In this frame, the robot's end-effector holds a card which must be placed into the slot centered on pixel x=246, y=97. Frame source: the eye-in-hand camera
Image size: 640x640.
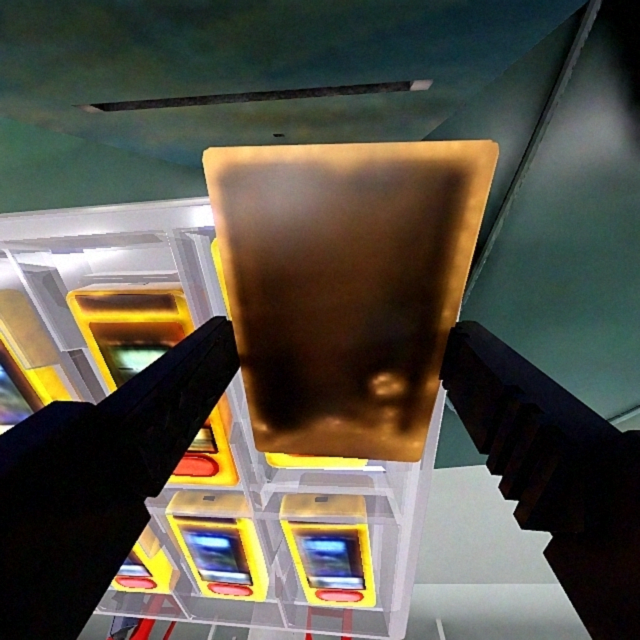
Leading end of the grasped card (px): (344, 144)
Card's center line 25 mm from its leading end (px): (340, 275)
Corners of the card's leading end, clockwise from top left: (201, 147), (501, 139), (495, 141), (206, 149)
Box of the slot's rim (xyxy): [88, 81, 414, 111]
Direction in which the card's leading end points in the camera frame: [-0.01, -0.90, -0.44]
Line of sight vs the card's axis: 81°
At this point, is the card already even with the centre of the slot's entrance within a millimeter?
No
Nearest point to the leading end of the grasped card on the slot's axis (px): (251, 147)
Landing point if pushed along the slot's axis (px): (344, 94)
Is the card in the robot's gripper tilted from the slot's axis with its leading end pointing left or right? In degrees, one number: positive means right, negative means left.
1
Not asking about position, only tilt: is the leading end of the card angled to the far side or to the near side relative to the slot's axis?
Near side
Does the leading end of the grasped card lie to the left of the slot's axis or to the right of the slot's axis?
Right
